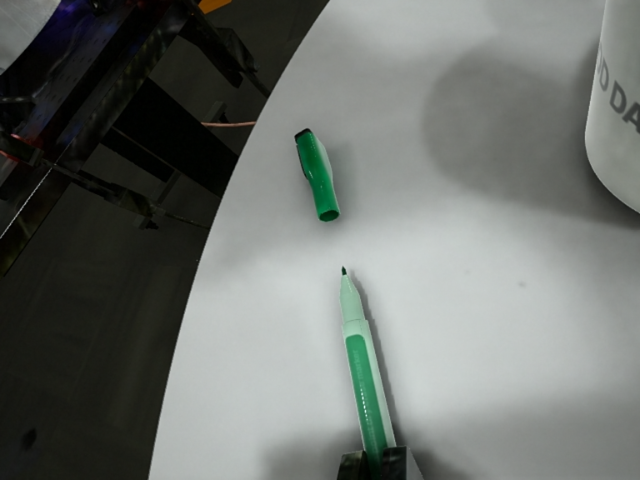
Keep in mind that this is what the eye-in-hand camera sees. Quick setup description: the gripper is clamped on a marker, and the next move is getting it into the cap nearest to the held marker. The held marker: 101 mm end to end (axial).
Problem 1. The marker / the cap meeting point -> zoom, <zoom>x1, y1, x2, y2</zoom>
<zoom>270, 190, 410, 330</zoom>
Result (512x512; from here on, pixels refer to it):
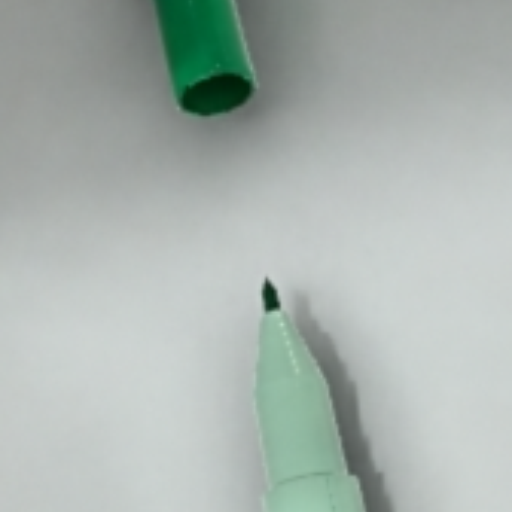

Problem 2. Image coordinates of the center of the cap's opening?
(216, 94)

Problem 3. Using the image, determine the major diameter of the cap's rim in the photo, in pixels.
71

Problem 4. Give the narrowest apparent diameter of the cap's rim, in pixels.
37

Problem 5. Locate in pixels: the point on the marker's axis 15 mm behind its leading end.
(291, 398)

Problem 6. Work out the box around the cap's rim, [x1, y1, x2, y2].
[181, 74, 250, 114]

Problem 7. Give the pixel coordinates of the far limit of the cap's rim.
(220, 112)

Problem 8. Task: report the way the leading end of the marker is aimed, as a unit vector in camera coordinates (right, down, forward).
[-0.15, -0.86, 0.49]

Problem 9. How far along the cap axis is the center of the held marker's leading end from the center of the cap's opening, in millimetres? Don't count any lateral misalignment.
24.9 mm

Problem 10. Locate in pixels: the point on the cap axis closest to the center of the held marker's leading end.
(263, 273)

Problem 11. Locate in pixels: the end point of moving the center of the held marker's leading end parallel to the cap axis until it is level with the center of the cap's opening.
(218, 97)

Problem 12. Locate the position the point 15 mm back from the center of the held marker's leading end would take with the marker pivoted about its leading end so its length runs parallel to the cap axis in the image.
(298, 398)

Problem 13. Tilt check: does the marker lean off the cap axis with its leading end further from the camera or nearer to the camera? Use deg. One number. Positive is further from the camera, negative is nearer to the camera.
+2

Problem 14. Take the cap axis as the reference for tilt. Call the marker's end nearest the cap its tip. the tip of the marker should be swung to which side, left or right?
left

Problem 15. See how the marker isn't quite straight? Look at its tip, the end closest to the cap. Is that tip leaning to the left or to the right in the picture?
Right
